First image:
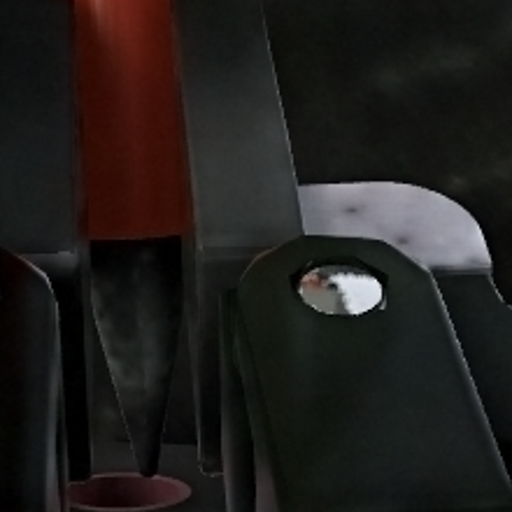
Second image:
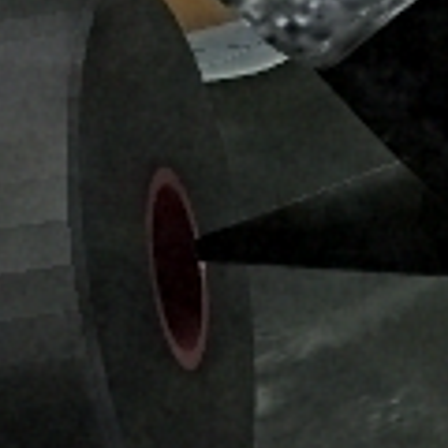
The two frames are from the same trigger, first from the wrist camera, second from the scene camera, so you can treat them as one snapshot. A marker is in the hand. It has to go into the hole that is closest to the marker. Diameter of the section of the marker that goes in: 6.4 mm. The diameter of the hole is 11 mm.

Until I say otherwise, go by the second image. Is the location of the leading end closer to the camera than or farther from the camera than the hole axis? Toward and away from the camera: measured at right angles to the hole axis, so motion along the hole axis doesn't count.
Closer

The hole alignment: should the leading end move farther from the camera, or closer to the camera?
Farther
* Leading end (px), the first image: (148, 476)
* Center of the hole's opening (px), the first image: (120, 491)
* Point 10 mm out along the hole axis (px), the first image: (119, 386)
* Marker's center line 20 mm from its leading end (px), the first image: (135, 258)
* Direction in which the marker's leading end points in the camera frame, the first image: [0.06, 0.98, 0.19]
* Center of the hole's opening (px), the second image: (178, 267)
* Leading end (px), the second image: (193, 250)
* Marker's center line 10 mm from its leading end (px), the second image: (352, 226)
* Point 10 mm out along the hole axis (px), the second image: (331, 245)
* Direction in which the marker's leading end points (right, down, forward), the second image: [-0.99, 0.15, -0.07]
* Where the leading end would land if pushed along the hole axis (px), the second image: (162, 255)
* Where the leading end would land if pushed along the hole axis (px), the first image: (148, 497)

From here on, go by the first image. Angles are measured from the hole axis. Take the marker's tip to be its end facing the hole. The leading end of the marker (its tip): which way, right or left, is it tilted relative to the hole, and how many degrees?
Right, 3°
